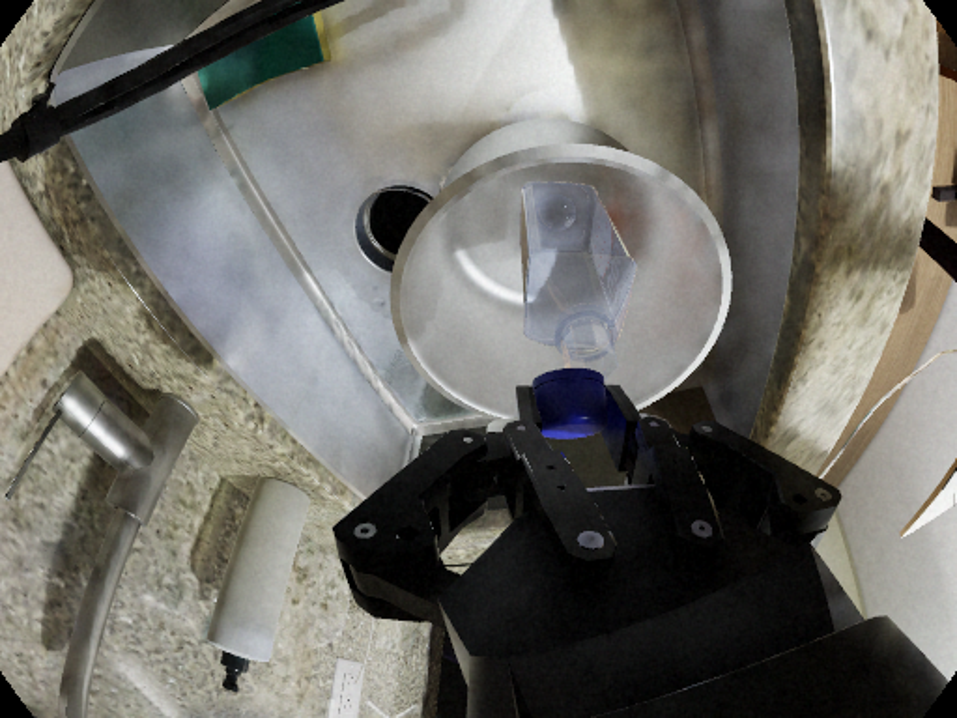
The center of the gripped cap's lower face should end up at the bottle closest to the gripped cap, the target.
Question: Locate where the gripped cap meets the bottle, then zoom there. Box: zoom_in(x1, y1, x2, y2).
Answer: zoom_in(450, 270, 640, 460)
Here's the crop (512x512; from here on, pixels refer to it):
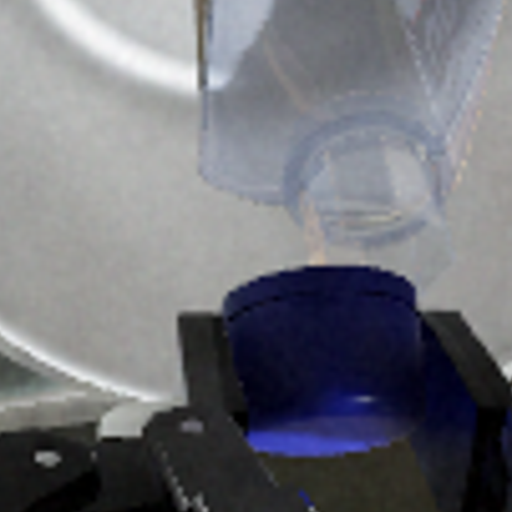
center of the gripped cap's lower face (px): [318, 303]
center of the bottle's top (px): [384, 262]
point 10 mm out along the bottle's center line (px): [393, 305]
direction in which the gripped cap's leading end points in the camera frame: [0.01, -0.91, 0.42]
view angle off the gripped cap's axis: 69 degrees
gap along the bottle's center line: 11.6 mm
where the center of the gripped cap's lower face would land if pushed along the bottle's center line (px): [311, 252]
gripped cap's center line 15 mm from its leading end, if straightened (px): [327, 376]
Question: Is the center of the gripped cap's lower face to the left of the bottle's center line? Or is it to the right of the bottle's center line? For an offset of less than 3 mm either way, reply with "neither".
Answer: left
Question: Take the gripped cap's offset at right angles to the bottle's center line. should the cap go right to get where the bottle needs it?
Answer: yes
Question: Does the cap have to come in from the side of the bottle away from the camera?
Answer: No
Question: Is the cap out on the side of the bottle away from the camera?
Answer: No
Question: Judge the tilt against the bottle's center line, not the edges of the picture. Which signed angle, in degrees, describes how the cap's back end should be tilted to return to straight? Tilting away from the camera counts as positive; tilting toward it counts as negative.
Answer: -21°
